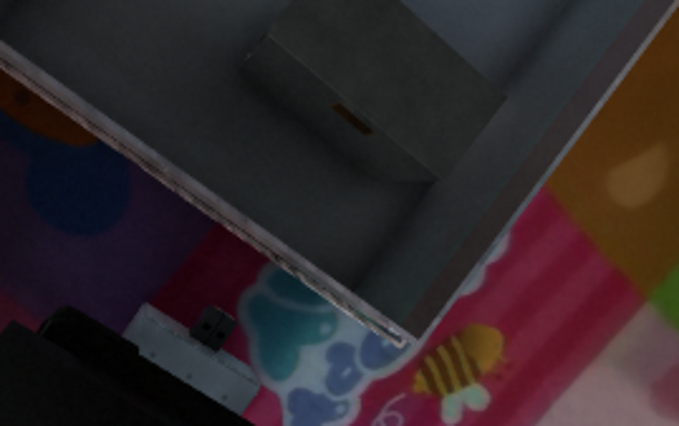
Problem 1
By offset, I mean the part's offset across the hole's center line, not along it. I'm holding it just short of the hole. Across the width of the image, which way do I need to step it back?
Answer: To the left.

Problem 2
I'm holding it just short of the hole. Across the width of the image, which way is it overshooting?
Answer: To the right.
